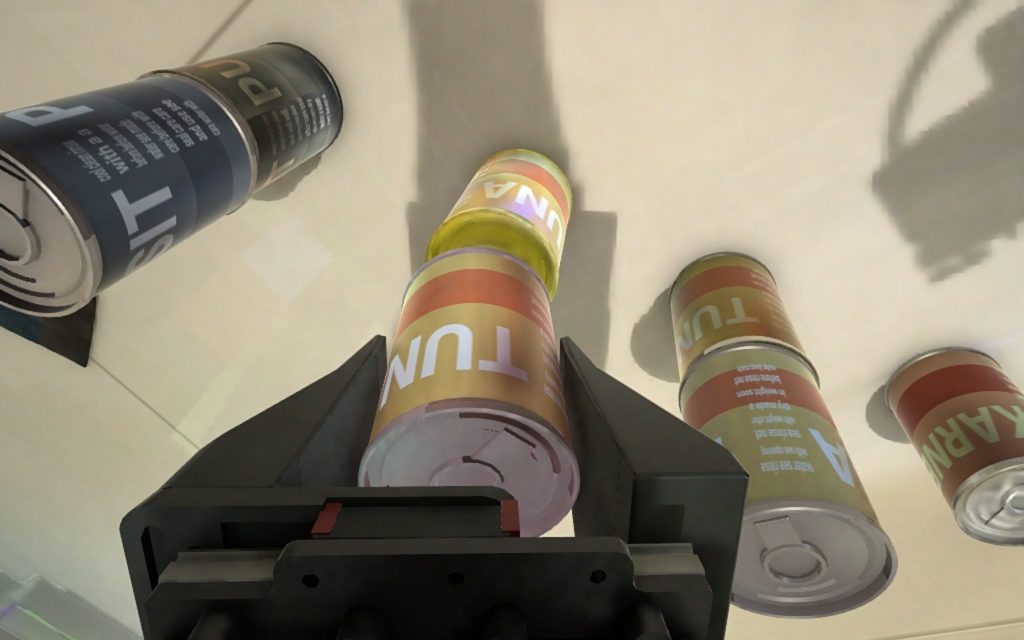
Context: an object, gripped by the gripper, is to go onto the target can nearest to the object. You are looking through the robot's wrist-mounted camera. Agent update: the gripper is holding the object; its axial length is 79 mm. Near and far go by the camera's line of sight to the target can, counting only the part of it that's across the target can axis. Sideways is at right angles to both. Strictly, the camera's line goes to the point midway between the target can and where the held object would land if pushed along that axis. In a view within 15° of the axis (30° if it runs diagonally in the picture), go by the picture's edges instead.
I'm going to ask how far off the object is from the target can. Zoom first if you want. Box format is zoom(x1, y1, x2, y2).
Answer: zoom(250, 120, 720, 590)
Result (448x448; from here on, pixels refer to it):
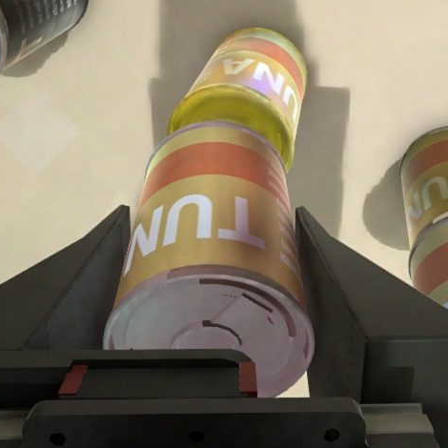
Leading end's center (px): (216, 183)
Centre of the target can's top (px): (229, 146)
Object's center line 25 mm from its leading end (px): (215, 224)
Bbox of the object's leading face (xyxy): [145, 120, 286, 238]
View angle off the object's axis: 34°
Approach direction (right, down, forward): [0.17, -0.54, 0.82]
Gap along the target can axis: 23.7 mm
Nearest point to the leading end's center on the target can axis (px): (216, 176)
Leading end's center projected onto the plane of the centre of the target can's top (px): (229, 153)
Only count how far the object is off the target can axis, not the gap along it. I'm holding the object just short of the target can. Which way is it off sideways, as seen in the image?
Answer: Right.
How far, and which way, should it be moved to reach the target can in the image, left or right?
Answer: 1.2 mm left
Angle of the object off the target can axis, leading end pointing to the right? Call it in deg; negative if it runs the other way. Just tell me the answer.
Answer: -11
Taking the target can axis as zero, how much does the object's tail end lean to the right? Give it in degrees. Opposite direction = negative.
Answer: +11
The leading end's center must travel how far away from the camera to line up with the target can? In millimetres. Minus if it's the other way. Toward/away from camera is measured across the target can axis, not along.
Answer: -3.0
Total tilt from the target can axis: 12°
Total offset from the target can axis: 3.2 mm
